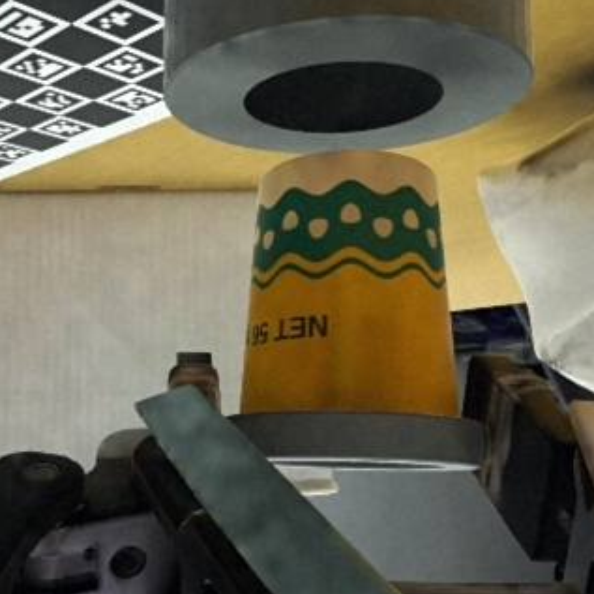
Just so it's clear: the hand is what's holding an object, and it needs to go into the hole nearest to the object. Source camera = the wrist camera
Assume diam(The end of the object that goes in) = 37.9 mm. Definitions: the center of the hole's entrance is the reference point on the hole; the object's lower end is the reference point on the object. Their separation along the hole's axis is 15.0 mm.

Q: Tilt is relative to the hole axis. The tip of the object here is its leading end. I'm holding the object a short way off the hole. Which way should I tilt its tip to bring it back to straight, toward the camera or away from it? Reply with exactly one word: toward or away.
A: toward

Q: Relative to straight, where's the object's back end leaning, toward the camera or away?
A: It's leaning toward the camera.

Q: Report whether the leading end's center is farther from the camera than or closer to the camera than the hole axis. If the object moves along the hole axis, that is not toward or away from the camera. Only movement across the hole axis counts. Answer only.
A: Farther

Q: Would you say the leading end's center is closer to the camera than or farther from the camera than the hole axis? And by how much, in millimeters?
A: 6 mm farther

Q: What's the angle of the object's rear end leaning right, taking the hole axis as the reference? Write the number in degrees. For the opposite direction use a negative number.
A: -0.3

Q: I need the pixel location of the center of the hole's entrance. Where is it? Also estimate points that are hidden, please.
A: (341, 101)

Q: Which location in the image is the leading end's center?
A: (346, 183)

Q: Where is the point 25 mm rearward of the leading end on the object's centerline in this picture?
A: (346, 303)

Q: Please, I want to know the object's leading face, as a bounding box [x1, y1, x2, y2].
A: [258, 147, 437, 212]

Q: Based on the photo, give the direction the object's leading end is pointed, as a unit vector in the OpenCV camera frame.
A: [0.03, -0.98, 0.20]

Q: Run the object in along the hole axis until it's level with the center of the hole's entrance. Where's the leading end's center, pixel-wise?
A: (345, 111)
